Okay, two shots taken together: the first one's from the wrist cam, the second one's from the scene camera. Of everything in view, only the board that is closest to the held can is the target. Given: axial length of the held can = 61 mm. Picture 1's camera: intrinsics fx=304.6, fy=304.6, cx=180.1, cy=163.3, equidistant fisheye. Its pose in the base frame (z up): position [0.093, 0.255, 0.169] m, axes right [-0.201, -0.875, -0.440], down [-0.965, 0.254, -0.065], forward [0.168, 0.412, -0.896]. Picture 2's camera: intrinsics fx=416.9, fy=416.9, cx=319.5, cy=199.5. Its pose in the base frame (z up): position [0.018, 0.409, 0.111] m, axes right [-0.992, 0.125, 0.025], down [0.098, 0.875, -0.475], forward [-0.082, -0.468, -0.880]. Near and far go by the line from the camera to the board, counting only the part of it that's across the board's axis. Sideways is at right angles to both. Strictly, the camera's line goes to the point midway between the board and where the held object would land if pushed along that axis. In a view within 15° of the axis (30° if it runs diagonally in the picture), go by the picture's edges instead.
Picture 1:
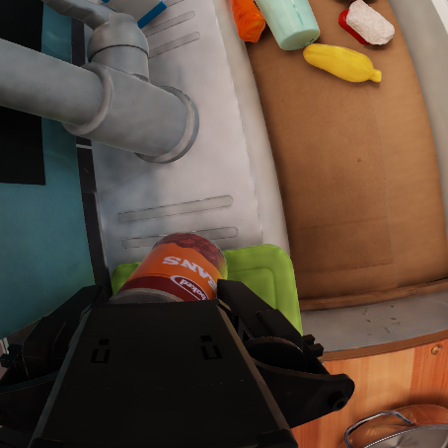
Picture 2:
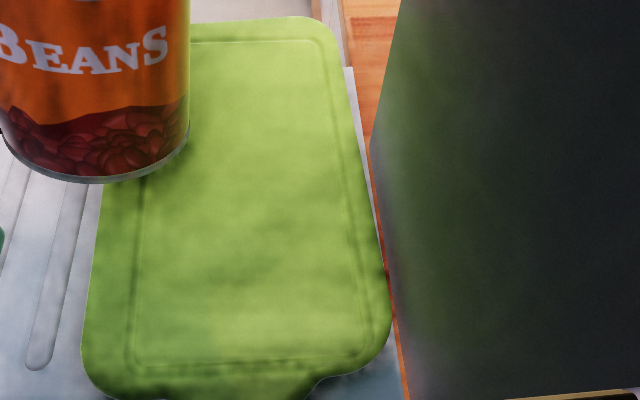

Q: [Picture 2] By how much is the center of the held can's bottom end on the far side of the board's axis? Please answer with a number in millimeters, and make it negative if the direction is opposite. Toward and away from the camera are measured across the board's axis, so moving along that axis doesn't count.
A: +23.3
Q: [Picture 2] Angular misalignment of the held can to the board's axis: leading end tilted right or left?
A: Left
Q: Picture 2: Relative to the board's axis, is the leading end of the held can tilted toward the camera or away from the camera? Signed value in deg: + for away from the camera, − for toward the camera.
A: -3
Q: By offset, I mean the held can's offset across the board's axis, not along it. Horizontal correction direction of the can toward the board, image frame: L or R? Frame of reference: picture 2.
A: R
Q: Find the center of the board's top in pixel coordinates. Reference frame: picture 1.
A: (189, 318)
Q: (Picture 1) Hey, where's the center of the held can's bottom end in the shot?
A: (187, 269)
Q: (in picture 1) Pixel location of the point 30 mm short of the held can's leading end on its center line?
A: (173, 297)
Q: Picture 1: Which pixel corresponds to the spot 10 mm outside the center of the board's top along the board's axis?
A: (181, 324)
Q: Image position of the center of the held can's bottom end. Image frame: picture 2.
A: (103, 121)
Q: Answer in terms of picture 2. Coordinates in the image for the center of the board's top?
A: (236, 167)
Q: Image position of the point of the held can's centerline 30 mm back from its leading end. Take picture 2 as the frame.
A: (83, 15)
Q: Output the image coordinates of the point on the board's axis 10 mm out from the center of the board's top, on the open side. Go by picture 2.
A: (230, 147)
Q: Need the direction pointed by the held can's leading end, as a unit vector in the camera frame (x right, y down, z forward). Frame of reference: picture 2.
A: [-0.25, 0.62, 0.75]
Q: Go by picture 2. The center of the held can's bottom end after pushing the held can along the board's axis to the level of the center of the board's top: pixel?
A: (118, 145)
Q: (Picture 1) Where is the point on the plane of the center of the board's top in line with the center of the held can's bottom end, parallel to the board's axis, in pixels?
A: (195, 264)
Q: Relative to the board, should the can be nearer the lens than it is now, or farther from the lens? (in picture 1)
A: Farther
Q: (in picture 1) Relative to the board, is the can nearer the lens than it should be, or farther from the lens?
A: Nearer
